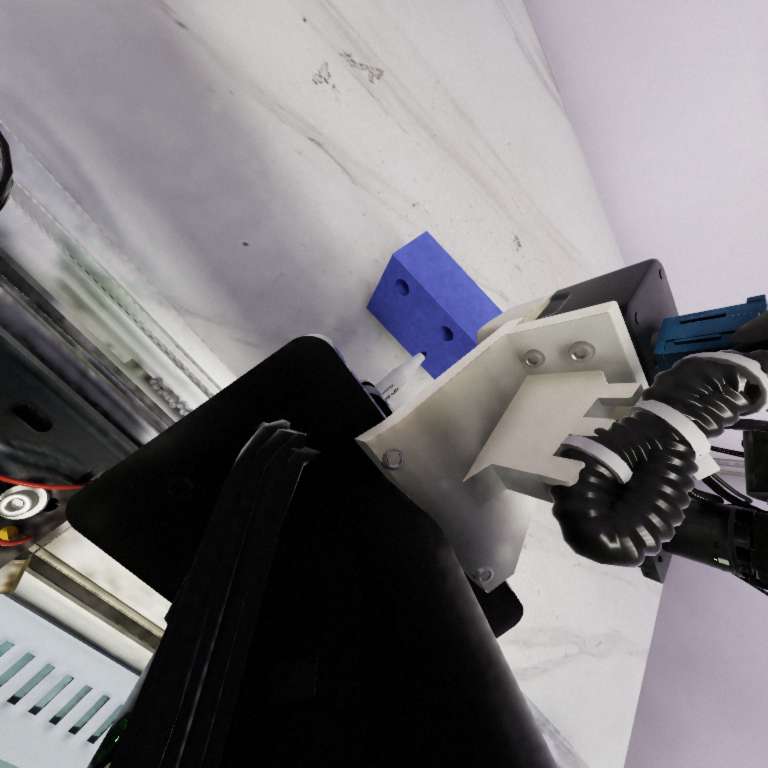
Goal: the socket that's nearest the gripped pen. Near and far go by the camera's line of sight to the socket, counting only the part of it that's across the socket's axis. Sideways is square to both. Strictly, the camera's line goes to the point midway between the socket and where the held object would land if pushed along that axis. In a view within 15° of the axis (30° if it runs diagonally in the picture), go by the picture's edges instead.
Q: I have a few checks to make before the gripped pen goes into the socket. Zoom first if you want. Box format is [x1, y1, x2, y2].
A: [380, 310, 480, 410]
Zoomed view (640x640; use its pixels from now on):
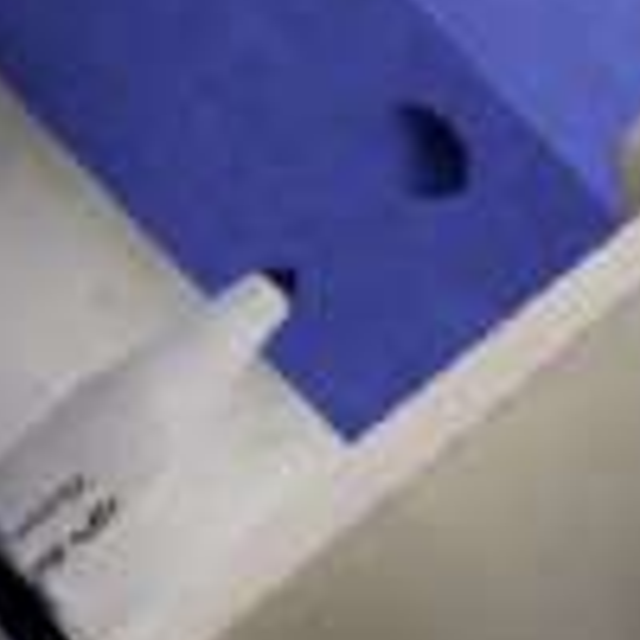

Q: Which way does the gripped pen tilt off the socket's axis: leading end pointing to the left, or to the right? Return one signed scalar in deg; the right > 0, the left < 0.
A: 3.0

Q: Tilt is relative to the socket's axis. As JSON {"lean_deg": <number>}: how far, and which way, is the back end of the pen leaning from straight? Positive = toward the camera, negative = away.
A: {"lean_deg": -6.5}
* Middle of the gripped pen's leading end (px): (297, 267)
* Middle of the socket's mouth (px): (418, 151)
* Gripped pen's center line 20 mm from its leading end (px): (171, 380)
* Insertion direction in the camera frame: [0.65, -0.63, 0.43]
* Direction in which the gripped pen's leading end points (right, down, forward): [0.71, -0.63, 0.32]
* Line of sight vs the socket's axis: 48.2°
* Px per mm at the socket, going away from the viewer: 6.2
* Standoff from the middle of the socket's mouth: 2.14 cm
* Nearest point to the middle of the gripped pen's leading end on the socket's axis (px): (308, 261)
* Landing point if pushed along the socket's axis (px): (406, 158)
